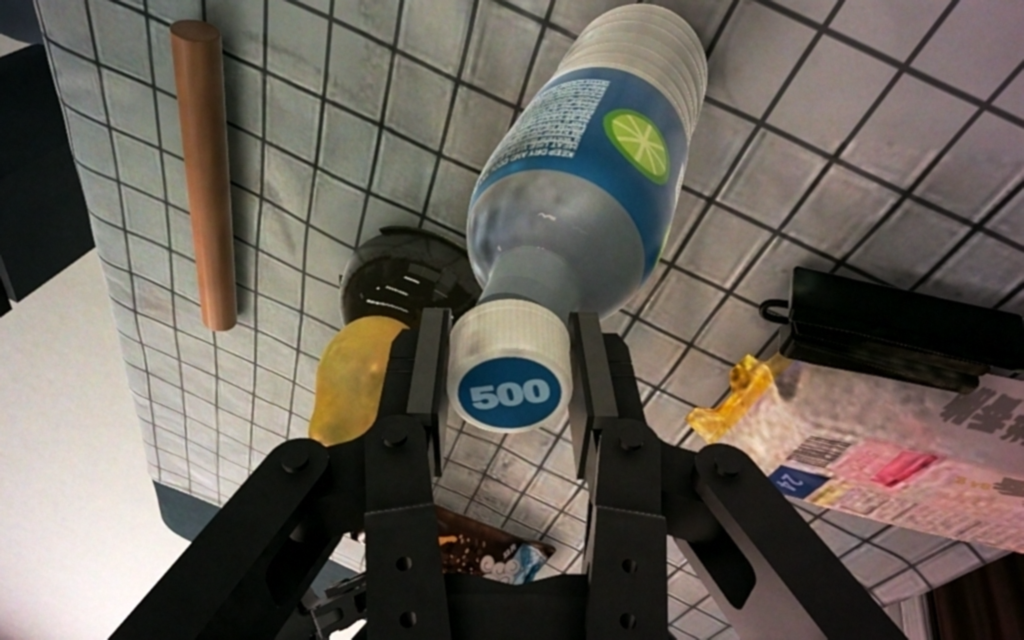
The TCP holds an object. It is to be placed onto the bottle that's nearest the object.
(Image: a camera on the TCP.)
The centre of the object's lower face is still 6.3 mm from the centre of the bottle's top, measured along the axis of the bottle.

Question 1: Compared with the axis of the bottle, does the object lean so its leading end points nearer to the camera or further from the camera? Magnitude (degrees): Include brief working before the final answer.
Leading end at x=509, y=345
10 mm back along its center line: x=509, y=373
If it were straight, that would be at x=496, y=372
The difference has a component of 3.1 px nearer to the camera
At about 2.67 px/mm, that's 3.1 / 2.67 = 1.2 mm
Its rear end leans asin(1.2 / 10) = 7° that way, so its leading end points further from the camera
So: 7° further
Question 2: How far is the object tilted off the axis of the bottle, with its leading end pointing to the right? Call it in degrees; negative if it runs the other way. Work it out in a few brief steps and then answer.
Leading end at x=509, y=345
10 mm back along its center line: x=509, y=373
If it were straight, that would be at x=496, y=372
The difference has a component of 11.9 px to the right
At about 4.05 px/mm, that's 11.9 / 4.05 = 2.9 mm
Its rear end leans asin(2.9 / 10) = 17° that way, so its leading end points to the left
So: -17
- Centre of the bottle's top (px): x=515, y=330
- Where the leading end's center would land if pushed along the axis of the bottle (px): x=516, y=330
